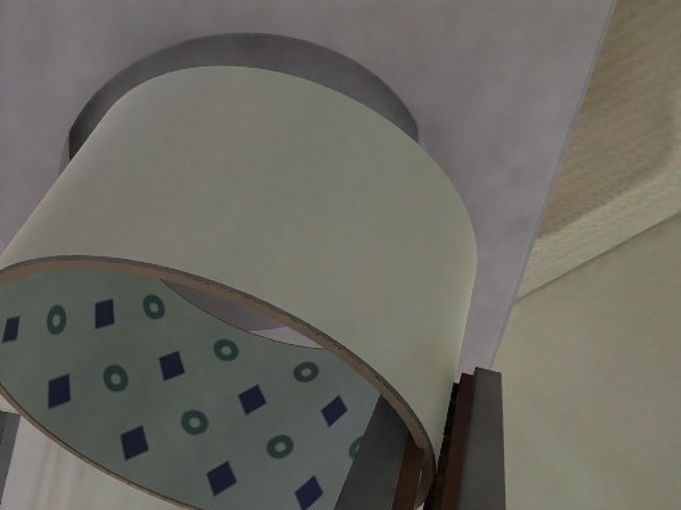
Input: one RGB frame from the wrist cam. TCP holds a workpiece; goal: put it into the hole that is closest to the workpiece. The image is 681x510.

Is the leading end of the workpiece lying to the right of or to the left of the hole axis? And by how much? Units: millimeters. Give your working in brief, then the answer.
Leading end at (278, 235), hole at (250, 205)
Gap along the axis ≈ 24.8 mm
Pushed straight in, it lands at (272, 165)
Its miss has a component of 24.1 px to the right
Scale that way ≈ 4.34 px/mm
Offset = 24.1 / 4.34 = 5.6 mm
Answer: Right, 5.6 mm

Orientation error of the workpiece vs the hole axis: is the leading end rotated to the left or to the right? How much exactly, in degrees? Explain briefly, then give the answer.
Leading end at (278, 235)
30 mm back along its center line: (226, 354)
If it were straight, that would be at (287, 345)
The difference has a component of 61.9 px to the left
At about 5.72 px/mm, that's 61.9 / 5.72 = 10.8 mm
Its tail end leans asin(10.8 / 30) = 21° that way, so its leading end points to the right
Answer: Right, 21°

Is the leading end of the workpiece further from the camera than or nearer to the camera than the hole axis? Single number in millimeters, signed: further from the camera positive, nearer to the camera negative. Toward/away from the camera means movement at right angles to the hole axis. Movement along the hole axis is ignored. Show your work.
Leading end at (278, 235), hole at (250, 205)
Gap along the axis ≈ 24.8 mm
Pushed straight in, it lands at (272, 165)
Its miss has a component of 38.8 px nearer to the camera
Scale that way ≈ 3.49 px/mm
Offset = 38.8 / 3.49 = 11.1 mm
Answer: -11.1

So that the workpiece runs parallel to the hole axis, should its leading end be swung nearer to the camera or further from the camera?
Further

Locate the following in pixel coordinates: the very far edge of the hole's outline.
(259, 330)

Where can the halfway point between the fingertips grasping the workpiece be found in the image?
(435, 416)

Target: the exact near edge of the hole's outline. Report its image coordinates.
(237, 32)

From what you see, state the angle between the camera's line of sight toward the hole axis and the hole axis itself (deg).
38°

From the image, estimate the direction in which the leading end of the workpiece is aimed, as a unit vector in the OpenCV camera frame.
[0.26, -0.73, 0.64]

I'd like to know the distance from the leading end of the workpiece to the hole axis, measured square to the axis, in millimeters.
12.4 mm
